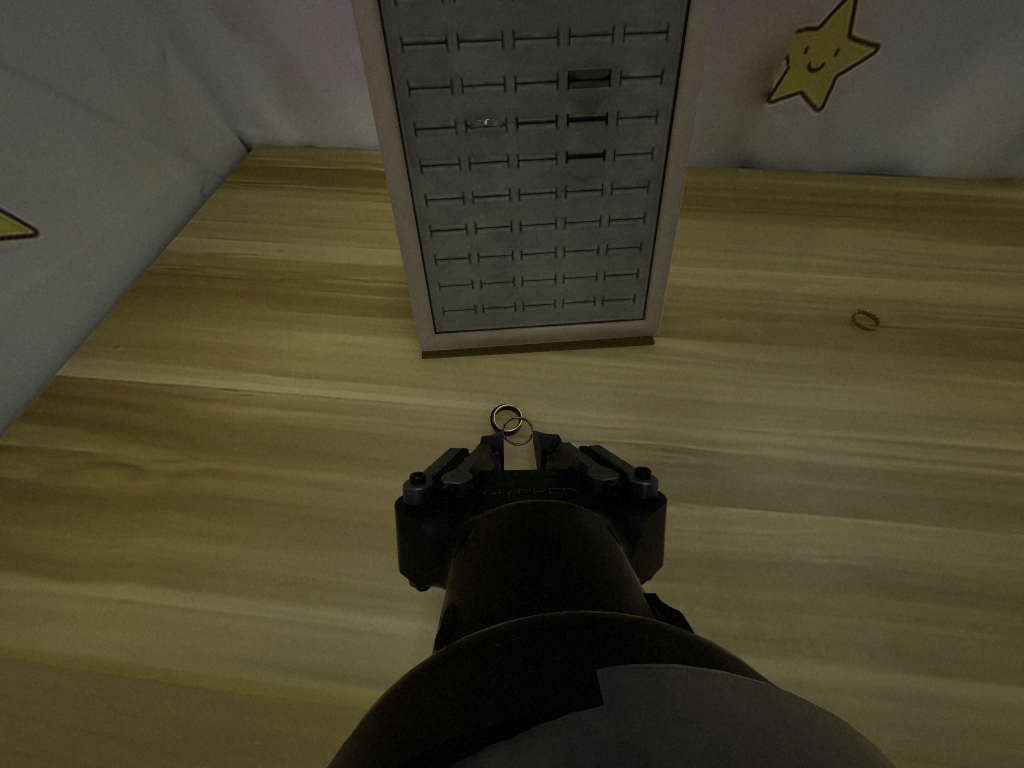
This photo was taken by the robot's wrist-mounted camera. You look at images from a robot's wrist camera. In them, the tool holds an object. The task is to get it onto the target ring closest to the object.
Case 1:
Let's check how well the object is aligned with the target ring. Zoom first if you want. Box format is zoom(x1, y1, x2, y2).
zoom(470, 370, 580, 480)
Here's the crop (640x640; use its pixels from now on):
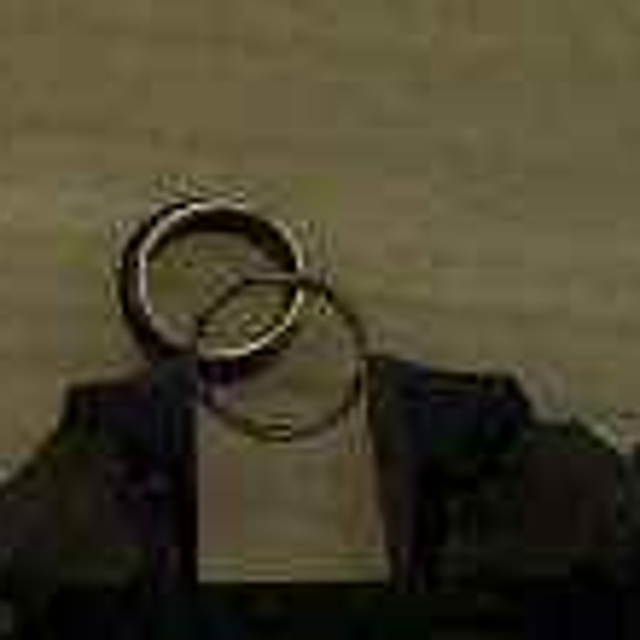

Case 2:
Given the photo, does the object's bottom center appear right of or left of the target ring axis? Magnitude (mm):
7 mm right

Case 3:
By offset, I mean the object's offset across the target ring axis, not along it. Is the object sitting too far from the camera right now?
No

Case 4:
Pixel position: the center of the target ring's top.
(220, 274)

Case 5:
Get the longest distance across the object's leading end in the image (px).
180

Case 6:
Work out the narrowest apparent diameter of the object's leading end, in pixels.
163

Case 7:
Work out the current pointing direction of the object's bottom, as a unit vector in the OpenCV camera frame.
[-0.01, 0.54, 0.84]

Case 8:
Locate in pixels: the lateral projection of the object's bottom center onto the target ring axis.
(220, 249)

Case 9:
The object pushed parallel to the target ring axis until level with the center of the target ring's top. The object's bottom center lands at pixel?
(277, 381)
